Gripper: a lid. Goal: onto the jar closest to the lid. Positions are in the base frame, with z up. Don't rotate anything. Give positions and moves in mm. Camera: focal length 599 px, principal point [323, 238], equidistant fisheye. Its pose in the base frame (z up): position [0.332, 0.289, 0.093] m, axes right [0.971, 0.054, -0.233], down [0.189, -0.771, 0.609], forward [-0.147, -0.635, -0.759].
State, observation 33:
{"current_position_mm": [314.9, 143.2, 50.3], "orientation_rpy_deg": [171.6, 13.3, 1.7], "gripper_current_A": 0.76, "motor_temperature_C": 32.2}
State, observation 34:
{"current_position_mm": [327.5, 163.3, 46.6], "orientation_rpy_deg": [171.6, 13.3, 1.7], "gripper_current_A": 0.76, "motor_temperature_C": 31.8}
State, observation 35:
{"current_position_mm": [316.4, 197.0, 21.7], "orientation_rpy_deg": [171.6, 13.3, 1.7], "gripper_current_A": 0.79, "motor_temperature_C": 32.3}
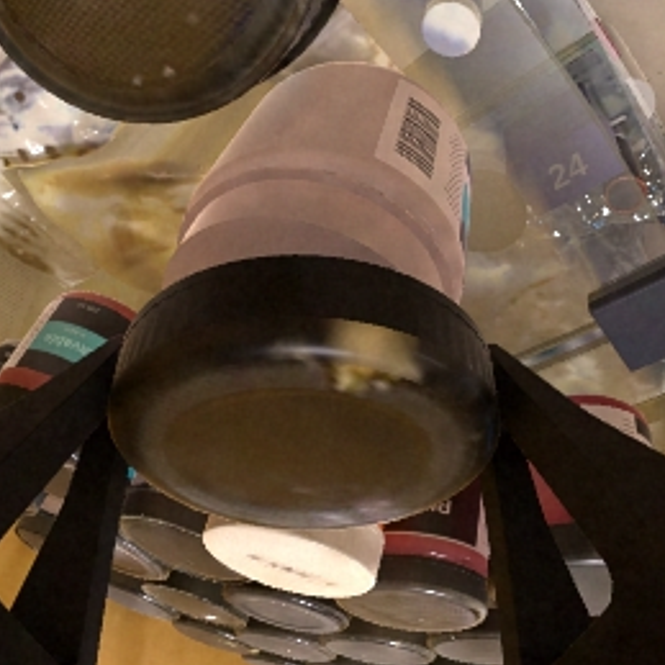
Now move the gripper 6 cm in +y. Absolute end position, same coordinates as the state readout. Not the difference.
[316.4, 257.0, 21.7]
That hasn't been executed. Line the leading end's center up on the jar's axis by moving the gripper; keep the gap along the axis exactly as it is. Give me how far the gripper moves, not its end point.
[-7.0, -5.6, 0.0]
